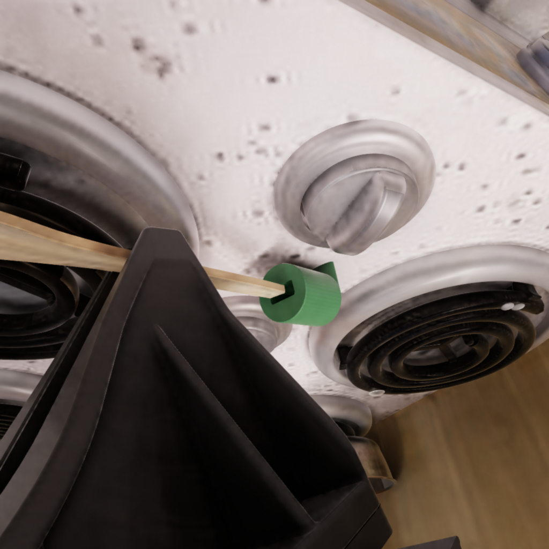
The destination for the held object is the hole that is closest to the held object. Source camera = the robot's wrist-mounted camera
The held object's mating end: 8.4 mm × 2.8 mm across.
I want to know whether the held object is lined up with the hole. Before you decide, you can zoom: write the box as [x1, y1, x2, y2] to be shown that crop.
[240, 220, 350, 330]
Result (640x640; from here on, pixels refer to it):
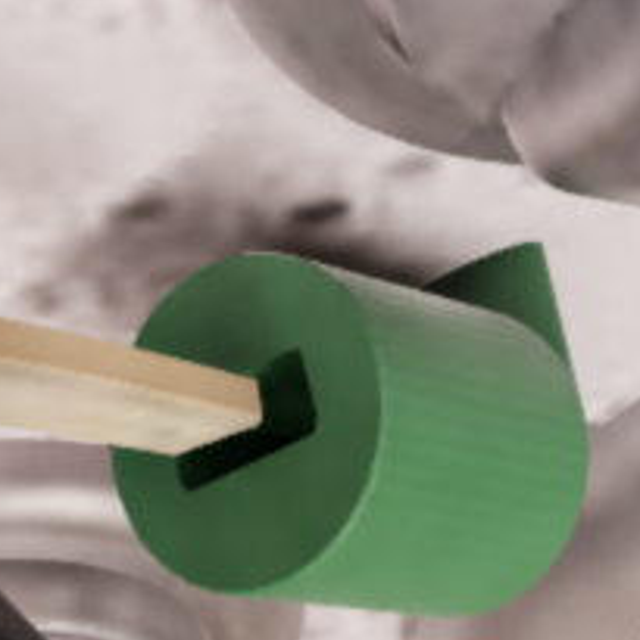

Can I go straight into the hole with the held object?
No. Turn the held object 5.1° counterclockwise, as seen from its back end. Then push it straight in.
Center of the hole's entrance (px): (240, 421)
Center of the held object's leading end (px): (213, 418)
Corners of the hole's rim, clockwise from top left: (163, 412), (299, 345), (321, 430), (182, 495)
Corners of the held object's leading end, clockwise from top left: (162, 415), (258, 379), (265, 422), (168, 457)
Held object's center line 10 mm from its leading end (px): (106, 397)
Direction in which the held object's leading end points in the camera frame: [0.62, 0.16, 0.77]
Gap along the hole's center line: 2.9 mm
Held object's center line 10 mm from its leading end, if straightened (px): (106, 398)
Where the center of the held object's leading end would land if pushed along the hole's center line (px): (242, 424)
